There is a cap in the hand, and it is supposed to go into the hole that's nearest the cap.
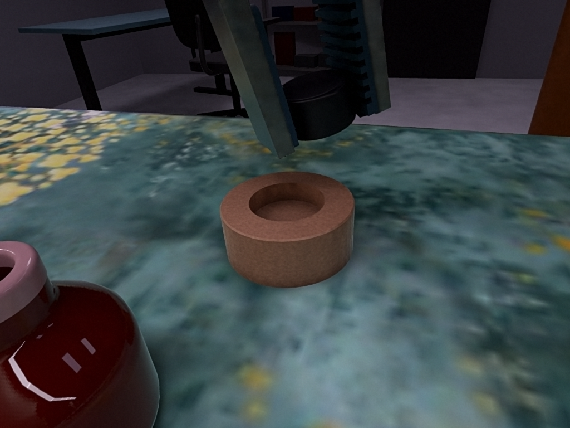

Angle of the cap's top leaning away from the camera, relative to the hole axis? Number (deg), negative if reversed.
-7
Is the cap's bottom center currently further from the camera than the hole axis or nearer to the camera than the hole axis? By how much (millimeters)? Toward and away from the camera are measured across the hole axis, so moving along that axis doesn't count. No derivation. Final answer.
further, 7 mm
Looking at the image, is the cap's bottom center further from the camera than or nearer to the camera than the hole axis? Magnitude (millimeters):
further, 7 mm
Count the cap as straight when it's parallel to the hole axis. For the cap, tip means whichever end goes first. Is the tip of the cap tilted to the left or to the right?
The tip is tilted to the right.
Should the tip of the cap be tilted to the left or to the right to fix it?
The tip should be tilted to the left.
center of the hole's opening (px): (286, 200)
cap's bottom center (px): (319, 122)
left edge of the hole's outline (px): (248, 201)
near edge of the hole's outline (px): (285, 221)
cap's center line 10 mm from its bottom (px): (313, 95)
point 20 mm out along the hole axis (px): (283, 151)
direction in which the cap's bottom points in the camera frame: [0.27, 0.75, 0.60]
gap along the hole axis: 28 mm
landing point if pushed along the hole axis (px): (320, 190)
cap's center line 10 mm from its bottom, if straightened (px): (319, 93)
